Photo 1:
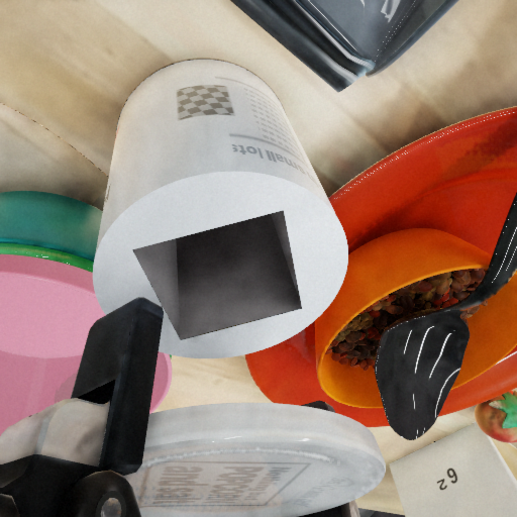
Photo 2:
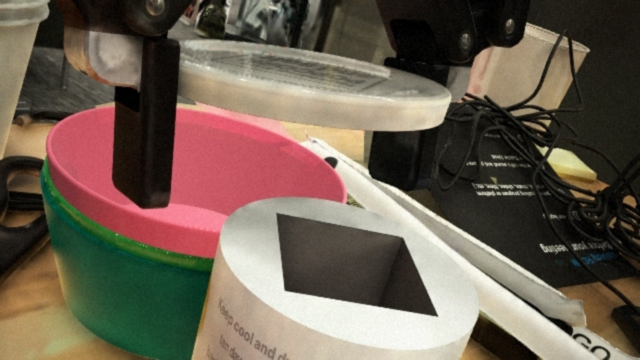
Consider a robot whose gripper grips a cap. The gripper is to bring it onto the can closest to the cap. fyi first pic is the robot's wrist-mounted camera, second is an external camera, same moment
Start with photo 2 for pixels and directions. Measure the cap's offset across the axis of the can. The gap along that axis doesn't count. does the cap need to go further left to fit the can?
no
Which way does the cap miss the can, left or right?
left
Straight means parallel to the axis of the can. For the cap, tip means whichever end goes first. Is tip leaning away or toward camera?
toward
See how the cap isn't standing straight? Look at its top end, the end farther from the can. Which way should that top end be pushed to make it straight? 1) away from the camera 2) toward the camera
2
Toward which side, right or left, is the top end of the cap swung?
left
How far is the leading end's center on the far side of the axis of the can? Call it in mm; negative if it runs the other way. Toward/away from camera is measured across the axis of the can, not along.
3.9
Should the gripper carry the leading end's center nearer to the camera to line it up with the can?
Yes
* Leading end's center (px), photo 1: [230, 462]
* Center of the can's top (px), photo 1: [226, 282]
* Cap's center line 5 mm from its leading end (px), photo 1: [230, 483]
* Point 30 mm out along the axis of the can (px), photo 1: [240, 367]
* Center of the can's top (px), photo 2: [351, 260]
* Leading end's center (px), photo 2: [297, 92]
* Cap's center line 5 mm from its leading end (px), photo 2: [299, 73]
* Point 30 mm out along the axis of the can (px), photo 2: [384, 164]
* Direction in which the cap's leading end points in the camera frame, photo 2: [-0.16, 0.95, 0.28]
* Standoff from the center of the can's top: 40.4 mm
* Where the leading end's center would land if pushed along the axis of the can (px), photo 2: [260, 225]
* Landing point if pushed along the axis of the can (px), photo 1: [215, 341]
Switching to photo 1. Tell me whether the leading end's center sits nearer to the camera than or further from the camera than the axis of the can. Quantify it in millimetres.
26.9 mm further
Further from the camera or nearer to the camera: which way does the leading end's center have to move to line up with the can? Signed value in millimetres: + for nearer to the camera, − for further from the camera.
26.9
